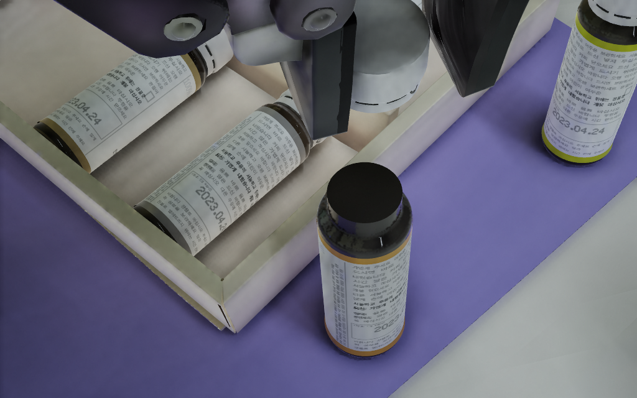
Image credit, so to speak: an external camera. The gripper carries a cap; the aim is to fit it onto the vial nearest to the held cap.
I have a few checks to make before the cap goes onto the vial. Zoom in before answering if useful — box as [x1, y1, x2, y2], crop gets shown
[270, 0, 560, 290]
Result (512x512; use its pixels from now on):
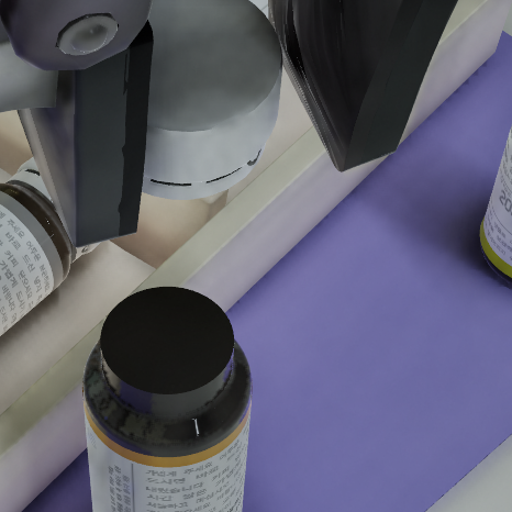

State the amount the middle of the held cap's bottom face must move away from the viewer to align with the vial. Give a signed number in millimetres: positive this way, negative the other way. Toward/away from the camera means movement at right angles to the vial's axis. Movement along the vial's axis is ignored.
-5

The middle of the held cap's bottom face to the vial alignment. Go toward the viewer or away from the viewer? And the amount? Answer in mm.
toward, 5 mm

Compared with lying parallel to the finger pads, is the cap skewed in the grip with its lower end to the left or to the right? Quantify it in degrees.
right, 1°

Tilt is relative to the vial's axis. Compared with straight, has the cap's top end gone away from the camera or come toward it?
Toward

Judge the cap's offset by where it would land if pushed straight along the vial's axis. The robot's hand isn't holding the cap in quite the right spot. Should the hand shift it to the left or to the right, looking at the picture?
It should shift it to the left.

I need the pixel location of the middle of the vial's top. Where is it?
(167, 338)

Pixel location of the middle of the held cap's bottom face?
(179, 126)

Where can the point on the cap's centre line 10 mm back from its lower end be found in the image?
(183, 72)

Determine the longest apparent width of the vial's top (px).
134 px

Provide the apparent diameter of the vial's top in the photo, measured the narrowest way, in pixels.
108 px

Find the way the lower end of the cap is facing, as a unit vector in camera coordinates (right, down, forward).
[0.02, 0.46, 0.89]

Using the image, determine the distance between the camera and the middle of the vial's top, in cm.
19.1 cm

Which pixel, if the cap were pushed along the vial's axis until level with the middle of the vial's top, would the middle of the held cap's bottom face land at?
(176, 310)

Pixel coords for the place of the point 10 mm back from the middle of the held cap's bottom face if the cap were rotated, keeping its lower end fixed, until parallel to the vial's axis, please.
(180, 62)
